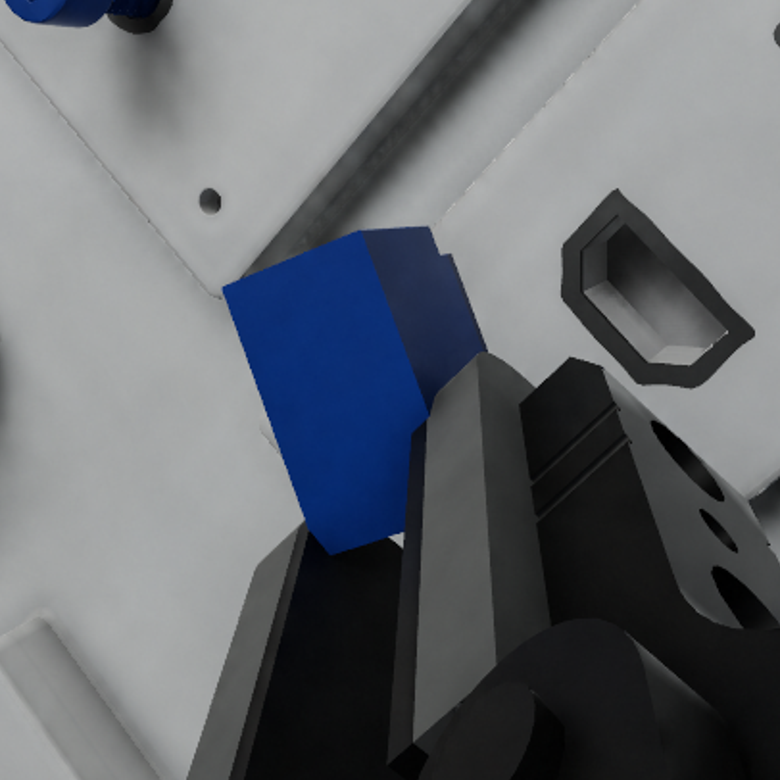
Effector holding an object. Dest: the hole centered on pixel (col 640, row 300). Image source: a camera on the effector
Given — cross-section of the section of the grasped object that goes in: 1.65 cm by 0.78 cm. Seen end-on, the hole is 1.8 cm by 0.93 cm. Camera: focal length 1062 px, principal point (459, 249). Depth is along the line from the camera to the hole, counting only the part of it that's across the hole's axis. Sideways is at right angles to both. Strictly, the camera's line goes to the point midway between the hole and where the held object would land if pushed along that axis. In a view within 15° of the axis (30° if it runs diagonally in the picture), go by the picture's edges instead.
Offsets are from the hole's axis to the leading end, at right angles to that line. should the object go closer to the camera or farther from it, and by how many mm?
closer to the camera, 9 mm
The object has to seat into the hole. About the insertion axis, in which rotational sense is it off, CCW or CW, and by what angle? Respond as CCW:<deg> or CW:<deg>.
CW:22
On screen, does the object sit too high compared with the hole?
Yes
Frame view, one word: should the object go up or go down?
down
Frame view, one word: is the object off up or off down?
up
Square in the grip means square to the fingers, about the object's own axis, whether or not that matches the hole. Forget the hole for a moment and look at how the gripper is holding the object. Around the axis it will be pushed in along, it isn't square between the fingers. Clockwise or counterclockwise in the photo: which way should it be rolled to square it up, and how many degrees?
counterclockwise, 23 degrees
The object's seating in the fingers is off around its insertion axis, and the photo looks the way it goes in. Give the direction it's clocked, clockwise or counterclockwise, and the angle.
clockwise, 23°
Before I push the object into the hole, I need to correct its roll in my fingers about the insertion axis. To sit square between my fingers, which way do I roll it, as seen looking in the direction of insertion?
Counterclockwise
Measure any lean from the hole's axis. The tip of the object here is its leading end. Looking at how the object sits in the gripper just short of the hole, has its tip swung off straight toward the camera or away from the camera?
Its tip has swung 9° away from the camera.
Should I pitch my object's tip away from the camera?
No.
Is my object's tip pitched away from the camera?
Yes.
